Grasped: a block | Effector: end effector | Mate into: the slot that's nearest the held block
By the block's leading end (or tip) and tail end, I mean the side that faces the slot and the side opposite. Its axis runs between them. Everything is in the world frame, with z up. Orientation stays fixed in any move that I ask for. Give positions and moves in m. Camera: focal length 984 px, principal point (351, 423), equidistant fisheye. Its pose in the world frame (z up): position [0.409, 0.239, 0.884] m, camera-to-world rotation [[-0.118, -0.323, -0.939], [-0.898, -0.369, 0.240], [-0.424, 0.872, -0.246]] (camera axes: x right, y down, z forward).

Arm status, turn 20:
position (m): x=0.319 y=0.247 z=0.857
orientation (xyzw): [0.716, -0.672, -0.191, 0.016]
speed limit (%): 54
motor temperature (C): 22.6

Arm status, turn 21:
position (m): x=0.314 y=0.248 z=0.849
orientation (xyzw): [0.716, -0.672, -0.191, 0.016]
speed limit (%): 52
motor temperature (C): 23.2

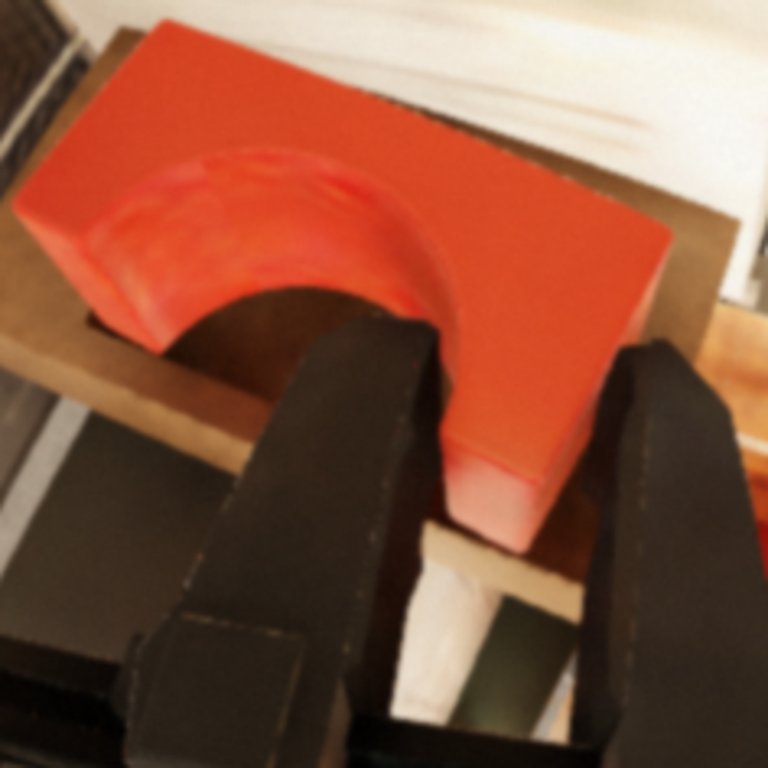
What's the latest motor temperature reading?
23.2 C
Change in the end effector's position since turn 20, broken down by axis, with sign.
x=-0.005 y=0.001 z=-0.008
